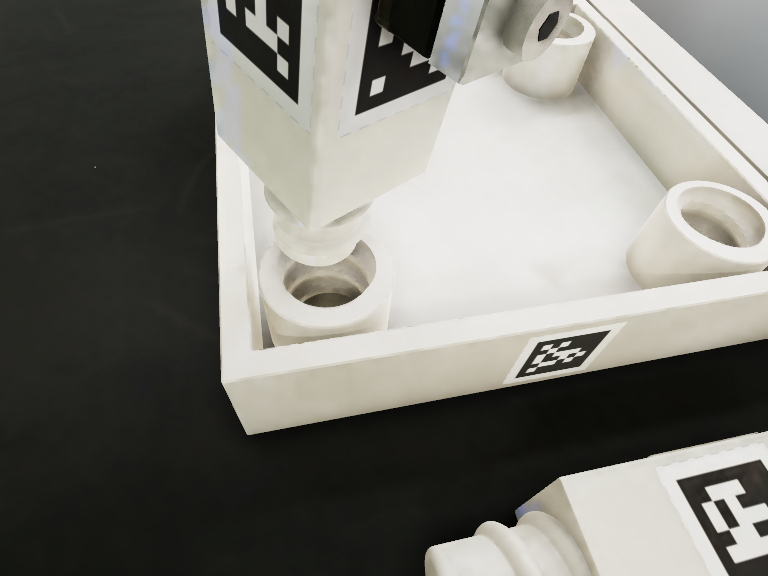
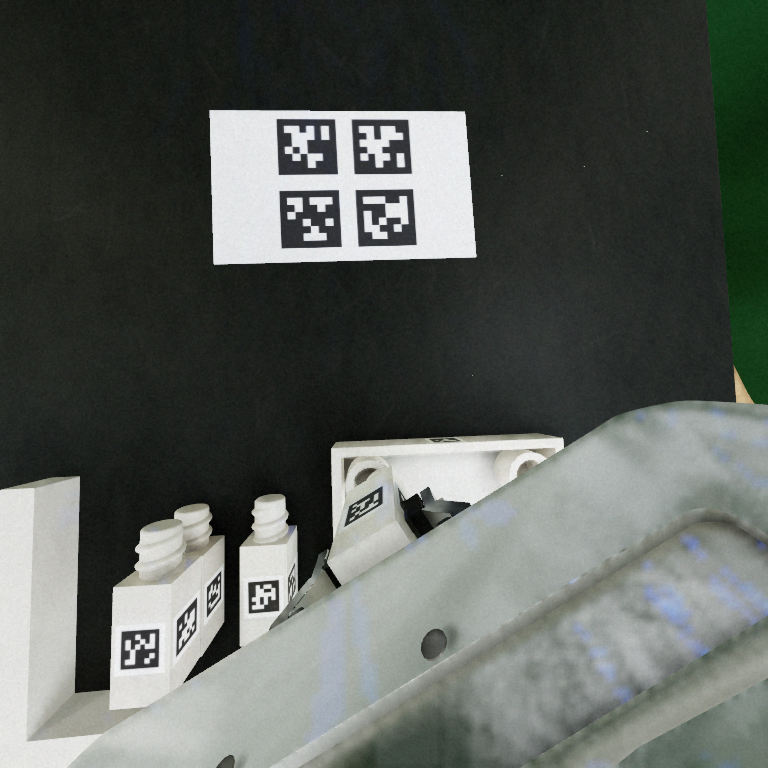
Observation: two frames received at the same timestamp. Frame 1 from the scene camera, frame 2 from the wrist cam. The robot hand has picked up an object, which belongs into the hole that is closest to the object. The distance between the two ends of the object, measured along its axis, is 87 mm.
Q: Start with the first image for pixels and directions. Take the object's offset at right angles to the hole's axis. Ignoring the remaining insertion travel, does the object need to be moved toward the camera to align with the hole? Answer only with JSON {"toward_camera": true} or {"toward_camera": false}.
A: {"toward_camera": true}
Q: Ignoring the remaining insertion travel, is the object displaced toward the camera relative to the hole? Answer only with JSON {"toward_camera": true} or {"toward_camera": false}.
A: {"toward_camera": false}
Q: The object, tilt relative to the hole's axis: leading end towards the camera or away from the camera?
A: Away
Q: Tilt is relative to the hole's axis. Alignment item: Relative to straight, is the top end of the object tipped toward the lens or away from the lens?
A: The top end is tipped 3° toward the lens.
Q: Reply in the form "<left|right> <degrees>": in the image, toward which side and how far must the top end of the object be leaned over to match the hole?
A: left 6
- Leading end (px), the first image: (316, 235)
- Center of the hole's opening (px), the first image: (327, 266)
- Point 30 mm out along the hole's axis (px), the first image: (323, 166)
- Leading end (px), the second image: (383, 482)
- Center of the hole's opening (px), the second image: (371, 484)
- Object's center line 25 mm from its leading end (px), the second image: (382, 499)
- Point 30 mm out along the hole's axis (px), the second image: (372, 499)
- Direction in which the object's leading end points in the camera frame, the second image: [0.00, -0.05, 1.00]
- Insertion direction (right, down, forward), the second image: [-0.06, 0.06, 1.00]
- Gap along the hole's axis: 3 mm
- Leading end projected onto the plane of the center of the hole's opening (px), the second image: (382, 481)
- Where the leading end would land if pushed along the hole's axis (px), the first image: (316, 242)
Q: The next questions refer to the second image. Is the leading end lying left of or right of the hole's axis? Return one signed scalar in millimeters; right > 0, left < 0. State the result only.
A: +8
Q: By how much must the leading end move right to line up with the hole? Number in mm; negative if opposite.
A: -8
